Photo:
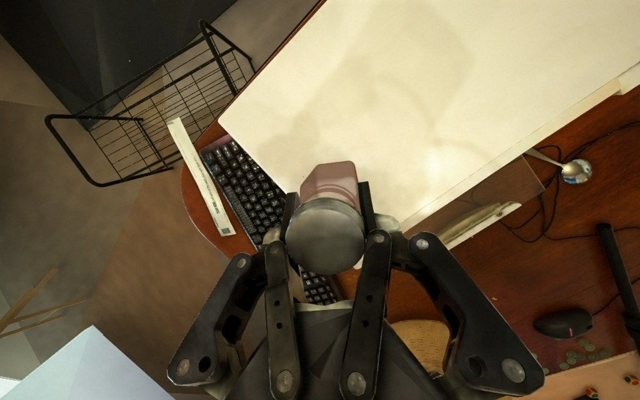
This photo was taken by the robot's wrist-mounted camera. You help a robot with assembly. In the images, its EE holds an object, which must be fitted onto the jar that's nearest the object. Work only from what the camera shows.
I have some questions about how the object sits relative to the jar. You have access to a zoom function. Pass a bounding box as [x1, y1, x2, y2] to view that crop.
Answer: [260, 150, 390, 280]
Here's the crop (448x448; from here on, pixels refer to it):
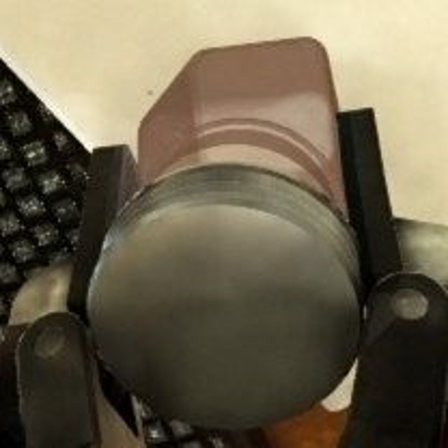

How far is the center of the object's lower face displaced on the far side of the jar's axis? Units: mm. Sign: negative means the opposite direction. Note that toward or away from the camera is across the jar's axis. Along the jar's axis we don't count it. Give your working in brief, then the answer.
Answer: Leading end at (231, 282), jar at (234, 246)
Gap along the axis ≈ 10.6 mm
Pushed straight on, it lands at (234, 255)
Its miss has a component of 8.9 px farther from the camera
Scale that way ≈ 5.17 px/mm
Offset = 8.9 / 5.17 = 1.7 mm
Final answer: +1.7

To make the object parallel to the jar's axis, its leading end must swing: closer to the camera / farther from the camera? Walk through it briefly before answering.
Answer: Leading end at (231, 282)
10 mm back along its center line: (227, 318)
If it were straight, that would be at (228, 312)
The difference has a component of 7.4 px farther from the camera
At about 5.84 px/mm, that's 7.4 / 5.84 = 1.3 mm
Its rear end leans asin(1.3 / 10) = 7° that way, so its leading end points closer to the camera
Final answer: Farther
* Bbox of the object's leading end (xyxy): [101, 160, 366, 387]
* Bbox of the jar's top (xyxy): [131, 145, 339, 338]
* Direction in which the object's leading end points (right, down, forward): [0.10, -0.43, 0.90]
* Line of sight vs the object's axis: 34°
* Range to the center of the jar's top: 13.6 cm
